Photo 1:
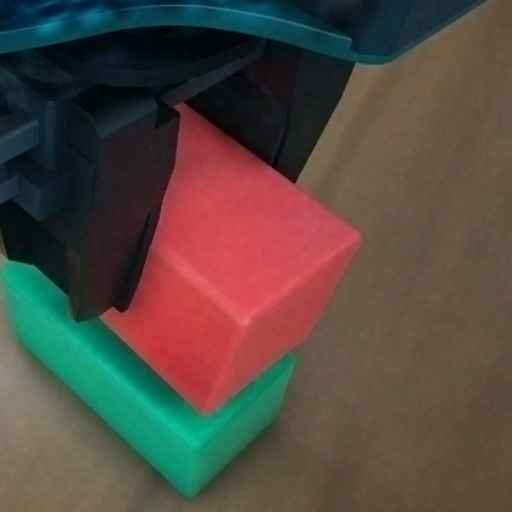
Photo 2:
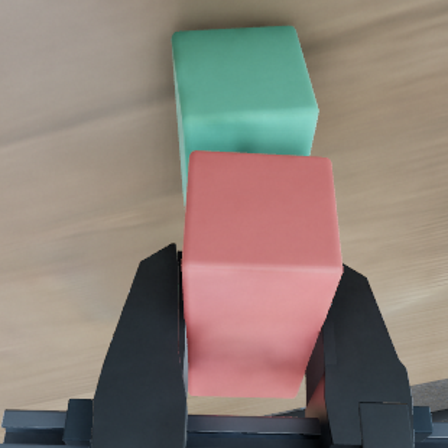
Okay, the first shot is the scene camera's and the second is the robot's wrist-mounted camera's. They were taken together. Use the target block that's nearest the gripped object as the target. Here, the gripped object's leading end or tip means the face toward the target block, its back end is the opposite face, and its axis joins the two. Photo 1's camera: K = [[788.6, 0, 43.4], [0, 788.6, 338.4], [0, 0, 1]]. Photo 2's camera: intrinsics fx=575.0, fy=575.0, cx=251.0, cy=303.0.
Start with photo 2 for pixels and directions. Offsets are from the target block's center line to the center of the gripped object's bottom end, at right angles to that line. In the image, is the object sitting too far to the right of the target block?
No
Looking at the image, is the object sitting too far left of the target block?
Yes
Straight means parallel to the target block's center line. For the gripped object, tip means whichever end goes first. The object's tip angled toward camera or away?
away
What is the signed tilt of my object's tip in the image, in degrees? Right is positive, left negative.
8°
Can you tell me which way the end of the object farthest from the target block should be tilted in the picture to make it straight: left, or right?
Right
